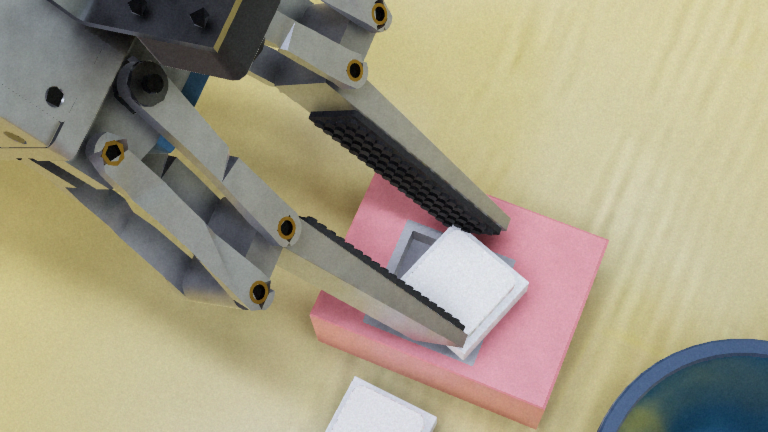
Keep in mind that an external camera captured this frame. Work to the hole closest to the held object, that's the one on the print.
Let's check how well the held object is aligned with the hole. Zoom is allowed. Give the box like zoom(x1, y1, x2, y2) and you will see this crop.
zoom(330, 172, 590, 432)
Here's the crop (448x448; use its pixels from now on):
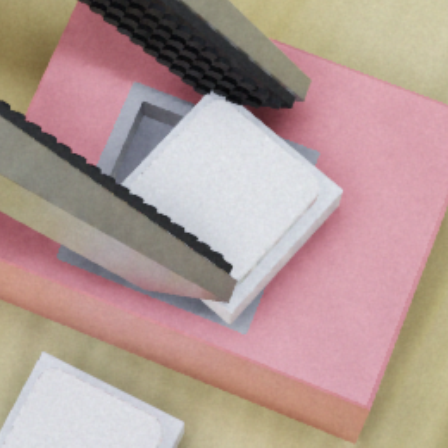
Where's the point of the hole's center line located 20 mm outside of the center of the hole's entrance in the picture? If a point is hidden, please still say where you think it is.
(189, 171)
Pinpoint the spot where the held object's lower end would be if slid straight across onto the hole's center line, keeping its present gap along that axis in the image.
(188, 202)
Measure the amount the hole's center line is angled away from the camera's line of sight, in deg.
17°
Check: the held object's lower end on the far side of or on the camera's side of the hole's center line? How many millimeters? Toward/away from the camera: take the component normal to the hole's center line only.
Camera's side, 1.3 mm
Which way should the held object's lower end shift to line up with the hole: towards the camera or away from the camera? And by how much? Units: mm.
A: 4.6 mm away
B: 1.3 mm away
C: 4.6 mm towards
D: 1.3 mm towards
B
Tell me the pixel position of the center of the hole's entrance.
(188, 204)
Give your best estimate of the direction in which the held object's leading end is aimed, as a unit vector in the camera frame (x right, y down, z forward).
[0.04, 0.34, 0.94]
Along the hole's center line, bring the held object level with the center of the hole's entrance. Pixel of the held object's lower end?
(222, 213)
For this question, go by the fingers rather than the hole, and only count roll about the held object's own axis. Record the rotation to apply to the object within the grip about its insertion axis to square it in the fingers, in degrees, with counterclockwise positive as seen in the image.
+22°
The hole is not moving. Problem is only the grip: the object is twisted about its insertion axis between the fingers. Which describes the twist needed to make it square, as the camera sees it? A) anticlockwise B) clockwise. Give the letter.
A
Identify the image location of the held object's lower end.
(222, 210)
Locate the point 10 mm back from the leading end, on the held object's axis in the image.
(223, 195)
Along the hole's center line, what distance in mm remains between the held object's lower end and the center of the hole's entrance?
1.7 mm
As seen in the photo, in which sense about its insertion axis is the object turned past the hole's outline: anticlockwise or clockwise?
clockwise
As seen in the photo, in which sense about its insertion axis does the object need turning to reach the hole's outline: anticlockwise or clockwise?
anticlockwise
